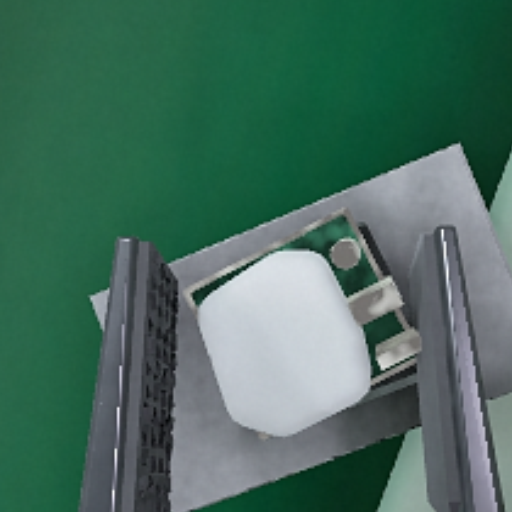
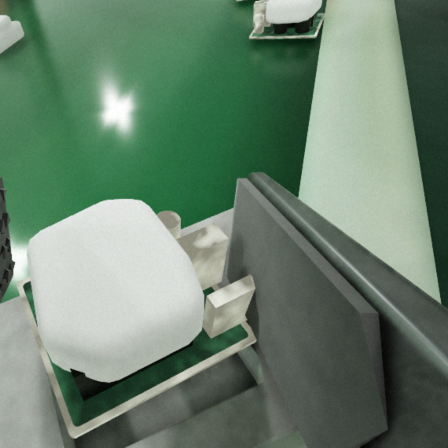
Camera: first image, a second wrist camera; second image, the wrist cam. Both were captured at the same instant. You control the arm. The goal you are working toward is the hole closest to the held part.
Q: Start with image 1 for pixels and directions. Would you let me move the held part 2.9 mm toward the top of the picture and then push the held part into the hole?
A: Not yet. That move goes the wrong way. Swing the held part's rear end 6° to the left and 3° toward the top of the picture, pivoting on its leading end. Roll it 5° clockwise, as seen from its rear end. Shift the held part 2.9 mm toward the bottom of the picture. Then push it straight in.
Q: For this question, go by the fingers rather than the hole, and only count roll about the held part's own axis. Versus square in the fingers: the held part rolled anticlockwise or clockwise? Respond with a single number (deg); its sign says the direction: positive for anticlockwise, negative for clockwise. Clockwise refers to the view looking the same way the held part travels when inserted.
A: 25
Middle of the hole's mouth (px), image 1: (316,330)
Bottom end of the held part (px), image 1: (307,321)
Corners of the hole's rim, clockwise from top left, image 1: (202,286), (371,217), (434,375), (262,441)
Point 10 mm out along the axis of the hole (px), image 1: (307,335)
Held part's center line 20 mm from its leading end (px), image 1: (297,338)
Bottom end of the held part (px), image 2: (130,310)
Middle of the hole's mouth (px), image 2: (138,341)
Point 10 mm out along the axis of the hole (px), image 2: (130,318)
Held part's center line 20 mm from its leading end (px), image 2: (123,255)
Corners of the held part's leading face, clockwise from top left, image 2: (17,286), (170,221), (264,338), (72,441)
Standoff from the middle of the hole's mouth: 8.6 mm
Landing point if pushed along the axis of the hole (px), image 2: (137,330)
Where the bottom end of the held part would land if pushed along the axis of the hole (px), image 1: (315,318)
